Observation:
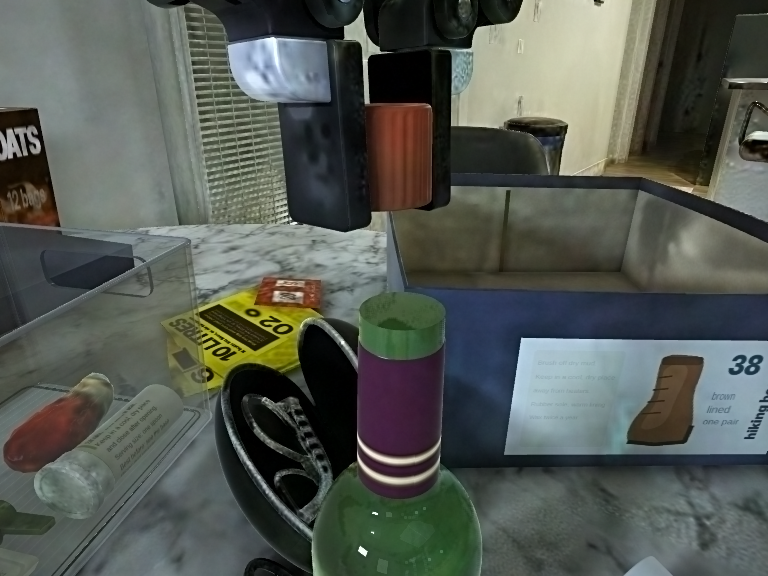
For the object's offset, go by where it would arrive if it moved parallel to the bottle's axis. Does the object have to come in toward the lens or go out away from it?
in

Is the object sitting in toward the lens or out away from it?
out

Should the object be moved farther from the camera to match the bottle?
No

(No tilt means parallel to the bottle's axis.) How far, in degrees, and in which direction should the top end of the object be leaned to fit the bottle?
2° to the right

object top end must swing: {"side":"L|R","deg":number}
{"side":"R","deg":2}

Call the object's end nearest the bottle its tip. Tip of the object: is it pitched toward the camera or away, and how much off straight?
Toward, 3°

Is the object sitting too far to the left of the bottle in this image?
Yes
